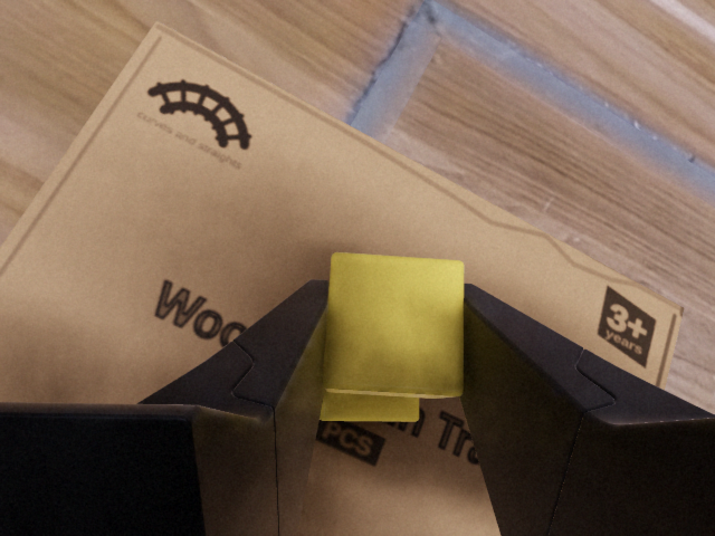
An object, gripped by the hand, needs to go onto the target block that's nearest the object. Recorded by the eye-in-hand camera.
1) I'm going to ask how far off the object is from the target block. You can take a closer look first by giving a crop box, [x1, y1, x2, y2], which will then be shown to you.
[220, 210, 510, 500]
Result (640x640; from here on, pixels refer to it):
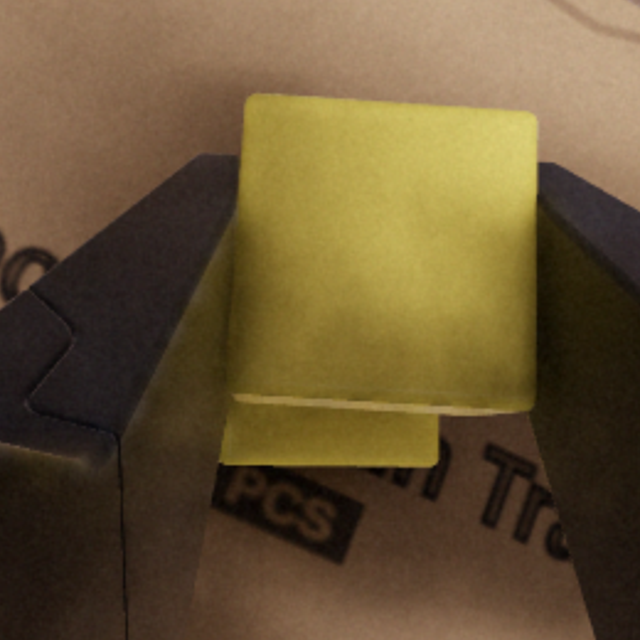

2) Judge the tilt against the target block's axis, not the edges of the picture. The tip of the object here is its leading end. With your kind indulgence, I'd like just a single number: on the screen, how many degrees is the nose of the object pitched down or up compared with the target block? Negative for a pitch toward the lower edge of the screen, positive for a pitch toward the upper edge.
-4.8°

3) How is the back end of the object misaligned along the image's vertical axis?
Tilted up

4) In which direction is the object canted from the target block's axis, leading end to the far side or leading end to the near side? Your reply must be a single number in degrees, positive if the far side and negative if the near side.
11.5

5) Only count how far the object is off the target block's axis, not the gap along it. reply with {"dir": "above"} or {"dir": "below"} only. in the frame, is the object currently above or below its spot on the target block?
{"dir": "above"}

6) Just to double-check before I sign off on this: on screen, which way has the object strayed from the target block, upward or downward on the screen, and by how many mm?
Upward, 6.5 mm

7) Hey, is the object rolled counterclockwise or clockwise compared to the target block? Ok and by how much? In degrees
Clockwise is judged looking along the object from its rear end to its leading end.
clockwise, 2.2 degrees
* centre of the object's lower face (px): (361, 284)
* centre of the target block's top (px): (335, 349)
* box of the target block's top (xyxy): [218, 230, 442, 468]
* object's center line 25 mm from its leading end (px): (387, 246)
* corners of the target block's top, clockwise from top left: (228, 230), (442, 242), (442, 468), (218, 466)
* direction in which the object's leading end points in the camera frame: [-0.04, 0.26, 0.97]
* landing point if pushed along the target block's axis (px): (331, 291)
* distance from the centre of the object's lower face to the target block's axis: 6.5 mm
